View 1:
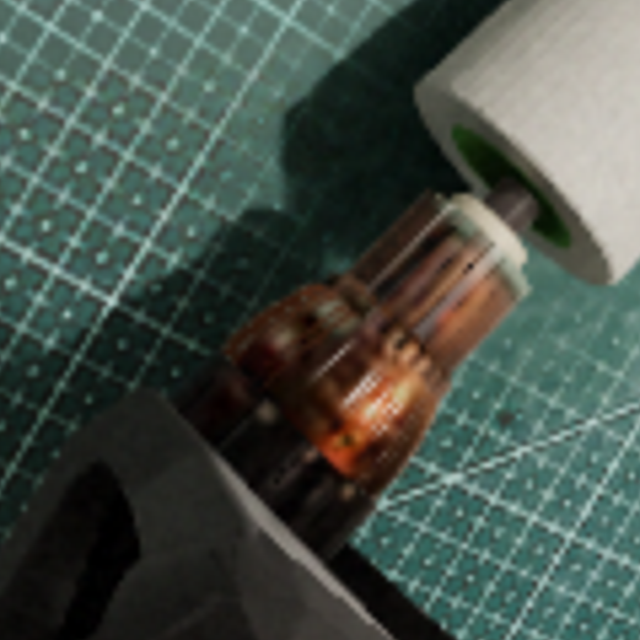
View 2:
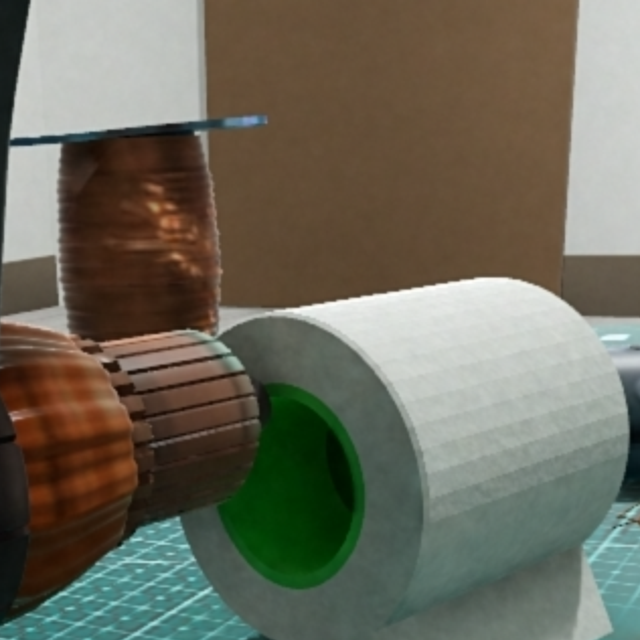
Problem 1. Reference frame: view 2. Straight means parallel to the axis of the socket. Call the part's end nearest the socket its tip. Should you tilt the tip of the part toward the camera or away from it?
toward
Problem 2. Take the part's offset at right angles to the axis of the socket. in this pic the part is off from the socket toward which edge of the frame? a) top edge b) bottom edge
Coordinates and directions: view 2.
a
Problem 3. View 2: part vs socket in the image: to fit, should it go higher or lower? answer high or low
low
